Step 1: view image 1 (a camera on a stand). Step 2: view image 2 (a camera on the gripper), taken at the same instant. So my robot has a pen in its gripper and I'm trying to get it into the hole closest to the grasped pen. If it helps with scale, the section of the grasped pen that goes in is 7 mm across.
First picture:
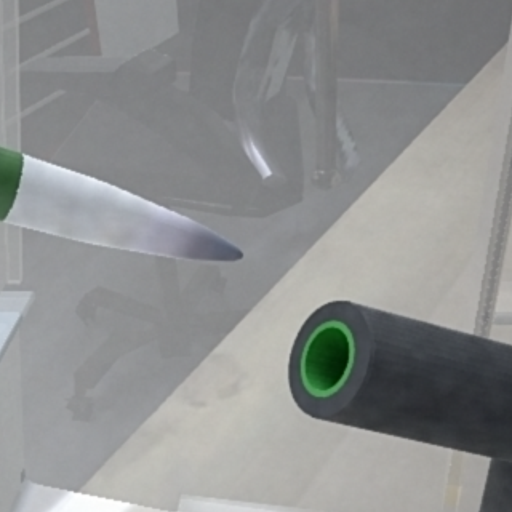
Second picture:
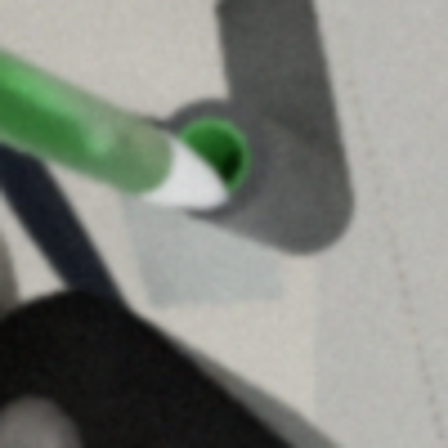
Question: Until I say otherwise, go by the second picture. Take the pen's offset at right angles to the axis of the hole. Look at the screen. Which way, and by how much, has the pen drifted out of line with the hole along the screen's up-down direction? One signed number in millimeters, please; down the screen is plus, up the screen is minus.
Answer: +4 mm
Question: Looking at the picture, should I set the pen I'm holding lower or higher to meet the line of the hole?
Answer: higher
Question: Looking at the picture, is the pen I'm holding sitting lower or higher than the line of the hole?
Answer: lower
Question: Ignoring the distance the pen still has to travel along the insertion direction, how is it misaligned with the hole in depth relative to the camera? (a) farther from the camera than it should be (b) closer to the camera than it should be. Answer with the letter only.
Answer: b
